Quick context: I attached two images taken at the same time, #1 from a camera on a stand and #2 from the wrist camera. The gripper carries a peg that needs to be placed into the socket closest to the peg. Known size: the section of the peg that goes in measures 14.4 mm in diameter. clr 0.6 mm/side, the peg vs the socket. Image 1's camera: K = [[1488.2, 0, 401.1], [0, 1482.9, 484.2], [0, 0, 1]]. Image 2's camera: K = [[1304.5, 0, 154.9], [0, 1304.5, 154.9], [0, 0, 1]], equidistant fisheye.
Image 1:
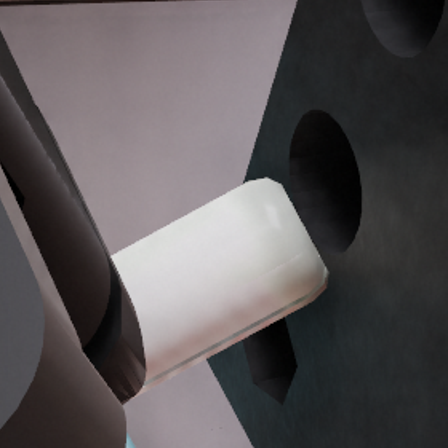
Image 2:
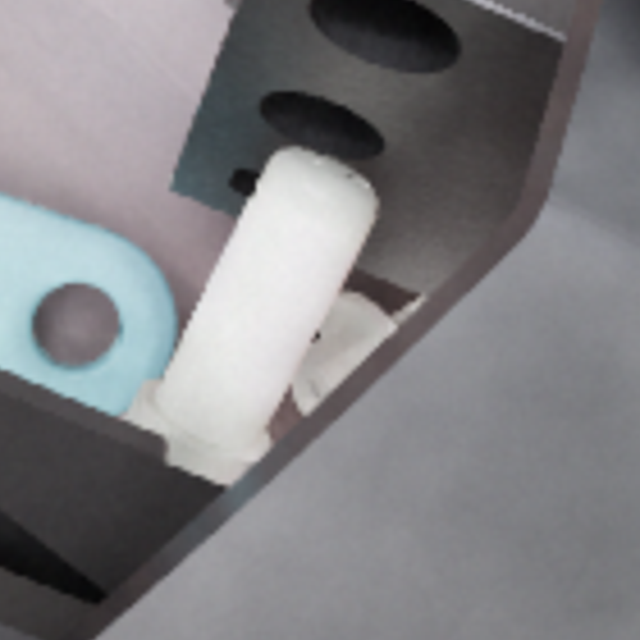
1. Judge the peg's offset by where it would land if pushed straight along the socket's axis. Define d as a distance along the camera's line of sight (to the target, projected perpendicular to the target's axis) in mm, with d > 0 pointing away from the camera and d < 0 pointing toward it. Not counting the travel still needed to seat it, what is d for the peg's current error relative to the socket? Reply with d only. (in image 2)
3.4

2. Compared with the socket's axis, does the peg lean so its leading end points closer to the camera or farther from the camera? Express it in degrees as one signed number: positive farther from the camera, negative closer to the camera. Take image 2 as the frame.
-33

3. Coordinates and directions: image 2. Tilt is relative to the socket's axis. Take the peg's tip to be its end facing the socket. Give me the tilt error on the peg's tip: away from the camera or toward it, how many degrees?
Toward the camera, 33°

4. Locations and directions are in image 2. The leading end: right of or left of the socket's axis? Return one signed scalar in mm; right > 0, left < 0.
3.0

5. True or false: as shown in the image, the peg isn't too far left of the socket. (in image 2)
True

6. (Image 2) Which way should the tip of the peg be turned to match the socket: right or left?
Left

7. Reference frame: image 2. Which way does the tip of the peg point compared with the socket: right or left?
Right

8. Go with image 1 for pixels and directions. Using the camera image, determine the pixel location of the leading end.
(305, 228)

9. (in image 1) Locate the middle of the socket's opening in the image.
(324, 183)

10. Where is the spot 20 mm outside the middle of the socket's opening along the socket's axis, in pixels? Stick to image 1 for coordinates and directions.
(155, 209)

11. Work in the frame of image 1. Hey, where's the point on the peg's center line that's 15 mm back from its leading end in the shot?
(184, 294)

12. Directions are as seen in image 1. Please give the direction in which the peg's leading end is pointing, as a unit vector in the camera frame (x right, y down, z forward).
[0.88, -0.47, -0.03]

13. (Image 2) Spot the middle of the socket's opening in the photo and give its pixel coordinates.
(321, 126)

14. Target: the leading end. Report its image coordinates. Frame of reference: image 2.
(332, 168)

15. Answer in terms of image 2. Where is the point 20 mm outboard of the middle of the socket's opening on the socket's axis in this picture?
(262, 279)

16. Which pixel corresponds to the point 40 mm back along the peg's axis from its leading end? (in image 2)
(192, 444)

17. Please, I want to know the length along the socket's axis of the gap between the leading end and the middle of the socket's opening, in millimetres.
3.1 mm

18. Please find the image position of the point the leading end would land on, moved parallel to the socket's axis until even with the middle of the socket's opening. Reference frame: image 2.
(340, 145)

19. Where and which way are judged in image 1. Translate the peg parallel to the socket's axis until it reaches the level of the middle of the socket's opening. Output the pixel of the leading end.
(330, 224)

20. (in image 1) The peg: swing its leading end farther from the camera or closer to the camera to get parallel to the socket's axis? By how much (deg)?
Farther, 28°
